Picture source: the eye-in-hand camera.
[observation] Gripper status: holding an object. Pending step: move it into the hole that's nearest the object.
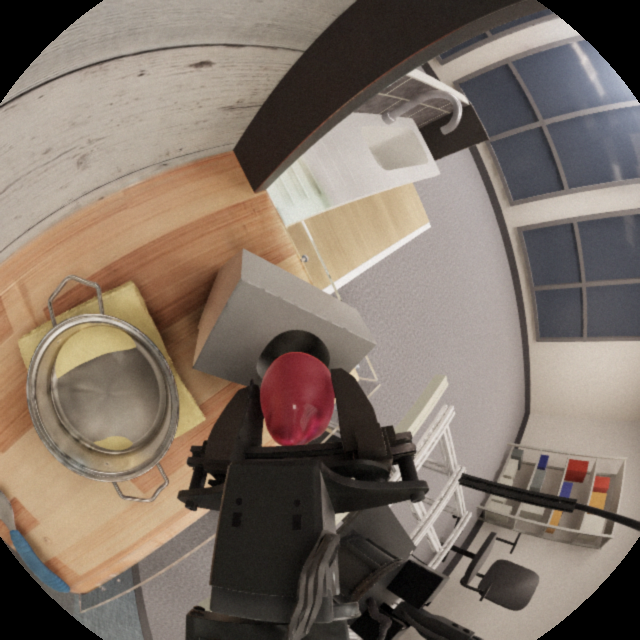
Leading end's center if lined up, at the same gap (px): [297, 374]
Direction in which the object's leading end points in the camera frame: [-0.03, -0.52, 0.86]
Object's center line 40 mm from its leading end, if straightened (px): [312, 443]
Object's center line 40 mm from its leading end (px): [295, 441]

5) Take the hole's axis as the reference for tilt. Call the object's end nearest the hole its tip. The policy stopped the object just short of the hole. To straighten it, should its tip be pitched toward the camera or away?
Its tip should be pitched toward the camera.

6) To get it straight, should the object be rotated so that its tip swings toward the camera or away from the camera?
Toward the camera

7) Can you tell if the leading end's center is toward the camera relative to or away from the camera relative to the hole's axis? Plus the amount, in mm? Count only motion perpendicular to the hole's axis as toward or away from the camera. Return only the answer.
Away, 6.1 mm

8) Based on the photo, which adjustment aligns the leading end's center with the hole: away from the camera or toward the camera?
Toward
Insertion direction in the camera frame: [-0.23, -0.58, 0.78]

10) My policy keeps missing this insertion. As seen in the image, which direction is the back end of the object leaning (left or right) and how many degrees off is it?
Left, 11 degrees

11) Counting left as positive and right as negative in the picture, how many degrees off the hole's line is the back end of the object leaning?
11°
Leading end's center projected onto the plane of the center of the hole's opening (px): [294, 368]
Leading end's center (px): [297, 381]
